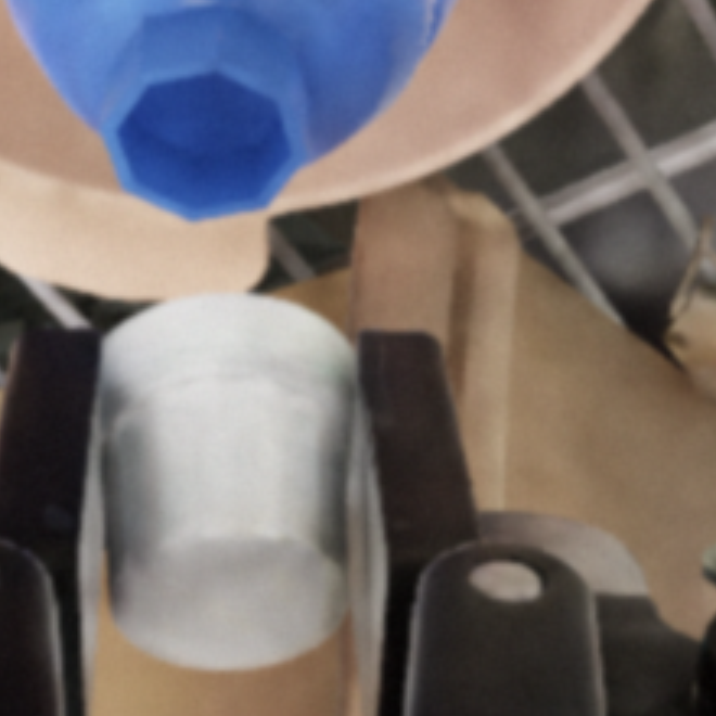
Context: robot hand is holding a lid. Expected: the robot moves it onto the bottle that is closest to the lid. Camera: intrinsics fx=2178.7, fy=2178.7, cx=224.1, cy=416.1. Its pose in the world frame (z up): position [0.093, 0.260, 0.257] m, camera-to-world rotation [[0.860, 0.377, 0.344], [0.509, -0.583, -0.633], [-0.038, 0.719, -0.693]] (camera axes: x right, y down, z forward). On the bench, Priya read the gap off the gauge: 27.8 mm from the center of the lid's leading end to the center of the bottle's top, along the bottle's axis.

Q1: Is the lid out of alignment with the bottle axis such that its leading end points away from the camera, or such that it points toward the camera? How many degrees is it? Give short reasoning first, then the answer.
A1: If it were straight, the lid would be seen about 45° from end-on
It's seen about 50° from end-on
Its rear end leans 50 - 45 = 5° away from the camera, so its leading end points toward the camera
Answer: 5° toward
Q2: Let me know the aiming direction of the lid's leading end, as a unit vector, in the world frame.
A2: [-0.11, 0.04, -0.99]
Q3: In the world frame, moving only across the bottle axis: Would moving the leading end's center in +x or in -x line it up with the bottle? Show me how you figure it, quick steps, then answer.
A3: Move right ≈ -2.8 mm, along [0.89, 0.47, 0.00]
Move away from the camera ≈ -4.2 mm, along [0.47, -0.89, 0.00]
x: -2.8 × 0.89 + -4.2 × 0.47 = -4.5 mm
Answer: -x
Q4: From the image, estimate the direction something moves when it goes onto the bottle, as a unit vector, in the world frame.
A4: [0.00, 0.00, -1.00]
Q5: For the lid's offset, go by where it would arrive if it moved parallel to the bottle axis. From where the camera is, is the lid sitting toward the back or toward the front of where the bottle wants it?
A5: back
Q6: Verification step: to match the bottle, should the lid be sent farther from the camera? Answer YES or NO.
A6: NO
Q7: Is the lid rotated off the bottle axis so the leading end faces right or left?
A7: Left
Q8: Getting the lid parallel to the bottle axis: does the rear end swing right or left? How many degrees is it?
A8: 4° left
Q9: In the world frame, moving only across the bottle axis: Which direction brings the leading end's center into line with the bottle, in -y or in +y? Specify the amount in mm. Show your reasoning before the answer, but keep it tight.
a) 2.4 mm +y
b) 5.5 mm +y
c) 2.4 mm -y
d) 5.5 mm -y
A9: Move right ≈ -2.8 mm, along [0.89, 0.47, 0.00]
Move away from the camera ≈ -4.2 mm, along [0.47, -0.89, 0.00]
y: -2.8 × 0.47 + -4.2 × -0.89 = 2.4 mm
Answer: a
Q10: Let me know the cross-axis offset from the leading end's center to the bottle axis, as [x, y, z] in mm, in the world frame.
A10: [-4.4, 2.5, 0.0]
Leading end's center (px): (220, 385)
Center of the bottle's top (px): (204, 142)
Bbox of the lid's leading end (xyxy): [80, 289, 361, 471]
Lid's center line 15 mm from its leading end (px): (226, 525)
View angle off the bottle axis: 39°
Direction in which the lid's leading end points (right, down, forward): [-0.04, -0.78, 0.63]
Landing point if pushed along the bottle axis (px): (231, 179)
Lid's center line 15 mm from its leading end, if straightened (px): (213, 515)
